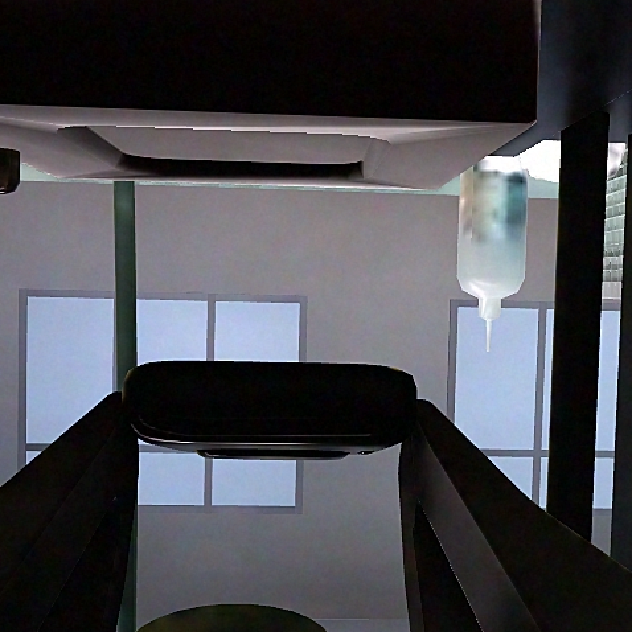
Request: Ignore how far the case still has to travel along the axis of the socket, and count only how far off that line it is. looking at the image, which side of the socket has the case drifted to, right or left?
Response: right

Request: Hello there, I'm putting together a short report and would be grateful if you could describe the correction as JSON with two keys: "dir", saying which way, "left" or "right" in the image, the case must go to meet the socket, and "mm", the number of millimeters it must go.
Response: {"dir": "left", "mm": 6.8}

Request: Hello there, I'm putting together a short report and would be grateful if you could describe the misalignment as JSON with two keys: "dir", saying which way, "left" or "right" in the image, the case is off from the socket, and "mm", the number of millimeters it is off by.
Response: {"dir": "right", "mm": 6.8}

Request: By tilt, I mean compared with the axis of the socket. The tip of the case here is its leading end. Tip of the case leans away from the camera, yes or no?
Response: Yes

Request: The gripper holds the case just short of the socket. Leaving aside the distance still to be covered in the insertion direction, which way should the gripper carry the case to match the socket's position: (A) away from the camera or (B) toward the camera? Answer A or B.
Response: A
